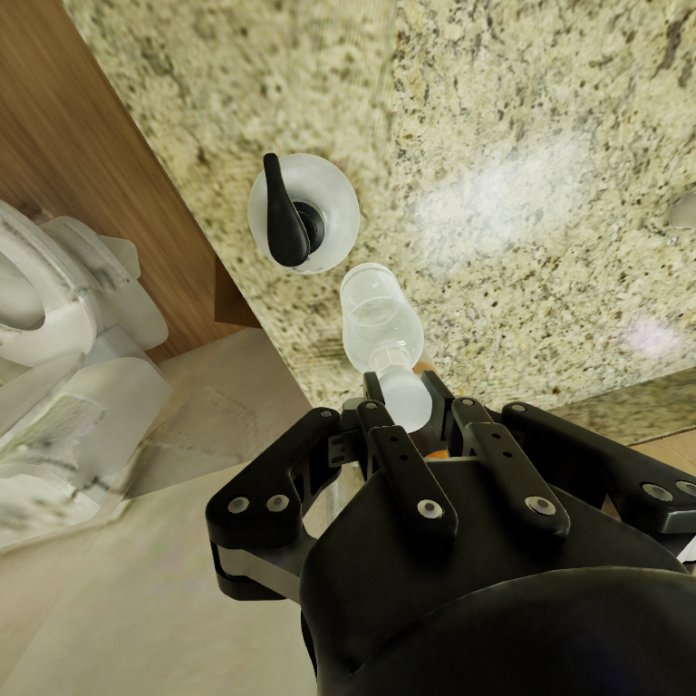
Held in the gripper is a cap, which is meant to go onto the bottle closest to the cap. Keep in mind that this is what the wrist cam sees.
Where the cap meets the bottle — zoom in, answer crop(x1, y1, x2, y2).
crop(350, 340, 470, 460)
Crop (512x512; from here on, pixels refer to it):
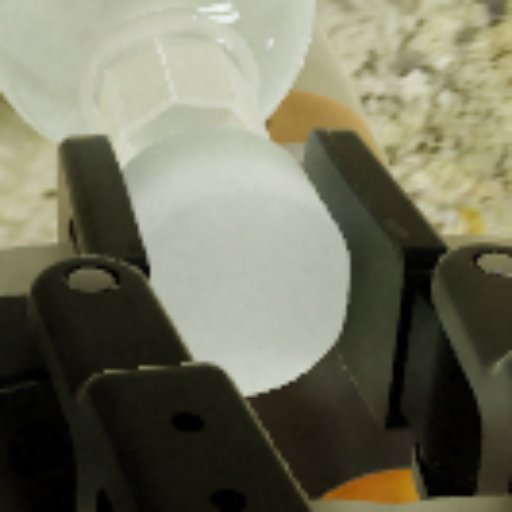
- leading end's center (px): [207, 226]
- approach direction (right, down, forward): [-0.04, -0.51, 0.86]
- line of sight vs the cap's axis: 29°
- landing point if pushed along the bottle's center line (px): [185, 152]

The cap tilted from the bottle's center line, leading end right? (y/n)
no

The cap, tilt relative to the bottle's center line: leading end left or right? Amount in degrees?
left, 4°

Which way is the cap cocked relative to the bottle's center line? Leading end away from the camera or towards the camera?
away

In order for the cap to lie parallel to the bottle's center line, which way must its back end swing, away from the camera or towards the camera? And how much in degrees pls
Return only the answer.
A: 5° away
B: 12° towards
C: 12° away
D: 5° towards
C
